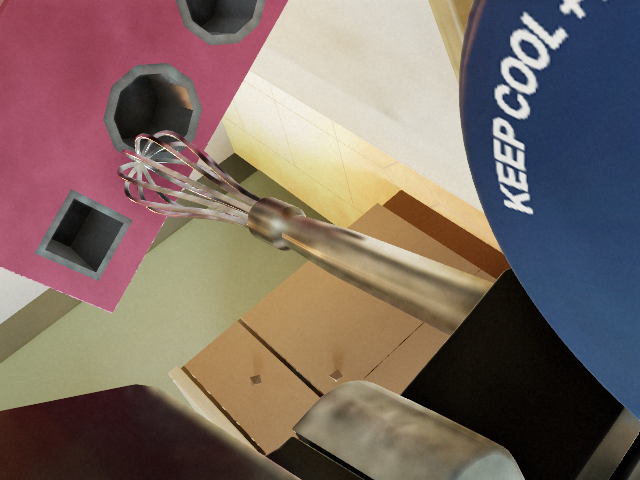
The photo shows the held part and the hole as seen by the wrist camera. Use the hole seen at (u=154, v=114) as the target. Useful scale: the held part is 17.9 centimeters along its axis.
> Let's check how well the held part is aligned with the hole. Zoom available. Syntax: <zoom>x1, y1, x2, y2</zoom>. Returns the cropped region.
<zoom>0, 0, 330, 330</zoom>
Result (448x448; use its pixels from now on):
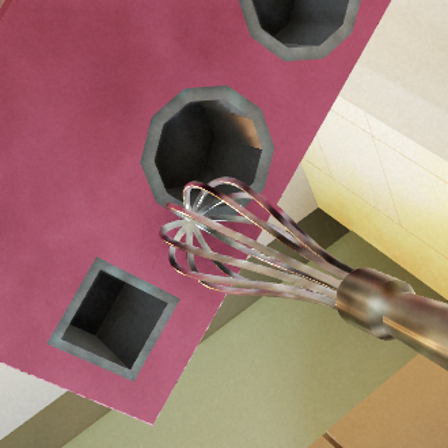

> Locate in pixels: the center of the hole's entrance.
(209, 155)

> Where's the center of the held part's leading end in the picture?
(190, 219)

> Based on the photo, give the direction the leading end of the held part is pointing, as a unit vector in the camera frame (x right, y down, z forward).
[-0.61, -0.27, 0.75]

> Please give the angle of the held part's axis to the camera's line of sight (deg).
27°

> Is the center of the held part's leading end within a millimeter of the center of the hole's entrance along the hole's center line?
No

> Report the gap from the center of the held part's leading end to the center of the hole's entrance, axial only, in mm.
15.7 mm

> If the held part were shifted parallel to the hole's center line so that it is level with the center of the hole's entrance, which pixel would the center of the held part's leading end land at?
(162, 206)

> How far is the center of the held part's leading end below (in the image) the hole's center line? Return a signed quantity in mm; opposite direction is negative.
12.6

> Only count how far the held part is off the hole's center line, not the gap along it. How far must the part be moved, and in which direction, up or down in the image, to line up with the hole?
12.6 mm up

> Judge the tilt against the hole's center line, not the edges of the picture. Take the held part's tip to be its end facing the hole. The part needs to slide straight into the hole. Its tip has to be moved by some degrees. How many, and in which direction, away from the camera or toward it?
5 degrees, away from the camera.

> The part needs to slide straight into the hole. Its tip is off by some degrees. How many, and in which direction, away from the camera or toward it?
5 degrees, toward the camera.

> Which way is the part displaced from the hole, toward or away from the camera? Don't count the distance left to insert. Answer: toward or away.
toward

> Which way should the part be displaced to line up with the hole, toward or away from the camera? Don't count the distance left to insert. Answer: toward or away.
away
